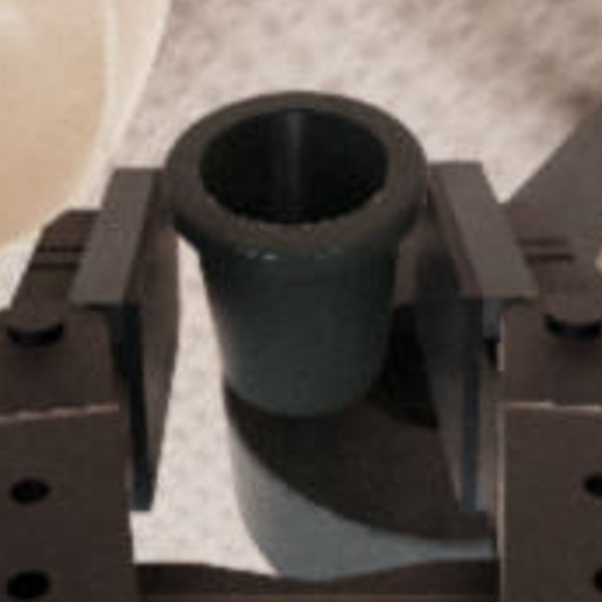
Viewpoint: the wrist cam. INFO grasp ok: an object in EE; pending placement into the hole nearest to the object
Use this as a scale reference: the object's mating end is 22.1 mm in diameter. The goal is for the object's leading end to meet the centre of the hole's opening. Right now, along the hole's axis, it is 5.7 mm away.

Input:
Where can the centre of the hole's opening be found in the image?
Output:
[444, 360]
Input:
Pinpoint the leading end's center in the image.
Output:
[302, 358]
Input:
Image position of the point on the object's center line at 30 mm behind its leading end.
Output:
[293, 166]
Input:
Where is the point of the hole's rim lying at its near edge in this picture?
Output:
[452, 430]
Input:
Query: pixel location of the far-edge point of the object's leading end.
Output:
[303, 301]
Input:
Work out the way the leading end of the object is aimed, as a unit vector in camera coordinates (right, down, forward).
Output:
[0.06, 0.82, 0.56]
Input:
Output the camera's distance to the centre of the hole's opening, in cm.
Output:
17.7 cm
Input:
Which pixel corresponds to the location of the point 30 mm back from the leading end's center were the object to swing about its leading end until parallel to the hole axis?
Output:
[286, 160]
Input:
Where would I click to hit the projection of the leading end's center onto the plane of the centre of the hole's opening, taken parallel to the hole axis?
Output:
[305, 391]
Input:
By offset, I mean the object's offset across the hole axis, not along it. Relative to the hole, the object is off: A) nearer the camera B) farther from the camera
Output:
A
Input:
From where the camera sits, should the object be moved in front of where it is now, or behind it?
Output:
behind
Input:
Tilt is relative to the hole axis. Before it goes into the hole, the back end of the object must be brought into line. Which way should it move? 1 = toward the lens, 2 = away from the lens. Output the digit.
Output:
2
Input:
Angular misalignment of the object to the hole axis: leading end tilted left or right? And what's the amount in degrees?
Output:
Left, 2 deg
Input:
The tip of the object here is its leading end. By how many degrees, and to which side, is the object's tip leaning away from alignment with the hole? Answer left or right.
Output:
2 degrees, left
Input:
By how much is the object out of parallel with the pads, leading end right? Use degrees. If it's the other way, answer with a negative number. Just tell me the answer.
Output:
1
